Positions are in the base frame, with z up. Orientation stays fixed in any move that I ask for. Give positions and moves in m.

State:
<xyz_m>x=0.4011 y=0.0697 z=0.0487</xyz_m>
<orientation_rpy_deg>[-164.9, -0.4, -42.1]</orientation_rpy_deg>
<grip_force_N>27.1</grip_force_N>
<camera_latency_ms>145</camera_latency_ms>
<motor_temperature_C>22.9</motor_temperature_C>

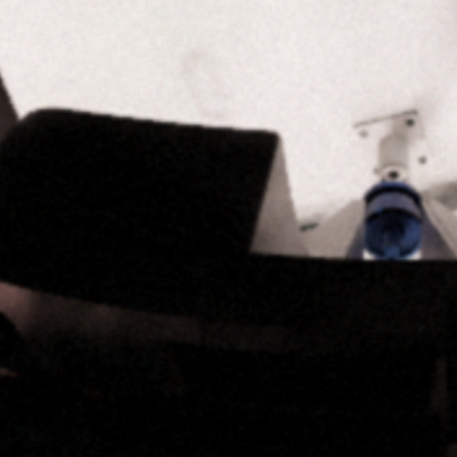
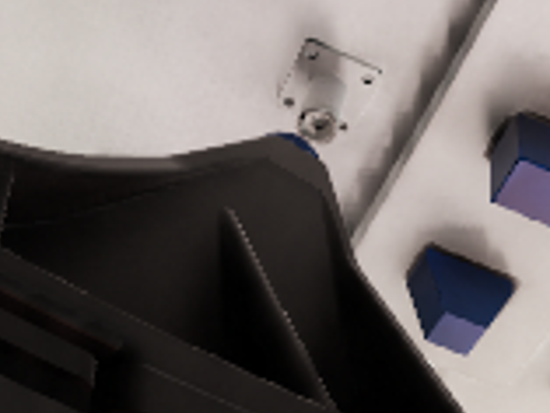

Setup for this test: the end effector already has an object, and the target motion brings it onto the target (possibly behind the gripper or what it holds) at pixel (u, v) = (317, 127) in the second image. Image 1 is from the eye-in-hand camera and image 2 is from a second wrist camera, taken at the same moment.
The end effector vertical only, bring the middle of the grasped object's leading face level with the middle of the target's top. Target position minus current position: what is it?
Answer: x=0.0000 y=0.0000 z=-0.0178

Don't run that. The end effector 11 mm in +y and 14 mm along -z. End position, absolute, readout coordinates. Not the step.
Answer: x=0.4011 y=0.0807 z=0.0347
